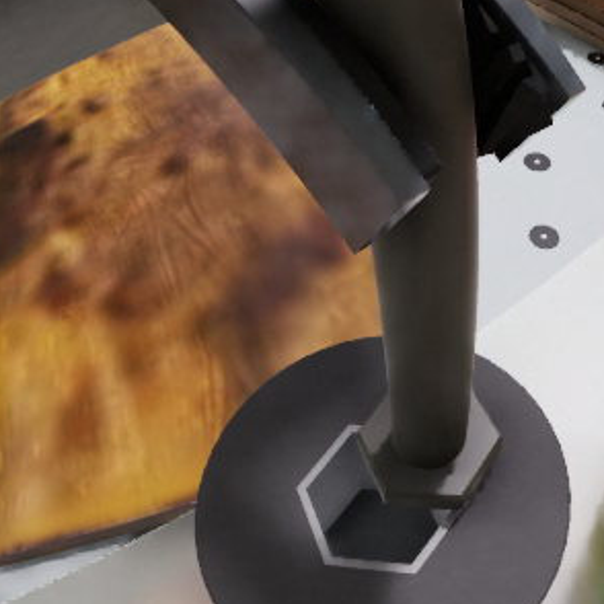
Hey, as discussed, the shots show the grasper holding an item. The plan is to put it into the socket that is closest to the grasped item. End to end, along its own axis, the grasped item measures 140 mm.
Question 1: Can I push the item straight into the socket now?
No. Shift the item 11.0 mm left and 10.3 mm toward the camera. Then guide it straight in.
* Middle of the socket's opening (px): (381, 494)
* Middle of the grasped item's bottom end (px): (428, 449)
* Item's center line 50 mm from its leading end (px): (426, 305)
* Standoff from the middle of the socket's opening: 0.9 mm
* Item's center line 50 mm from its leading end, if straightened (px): (430, 307)
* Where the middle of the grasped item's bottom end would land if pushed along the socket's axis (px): (428, 451)
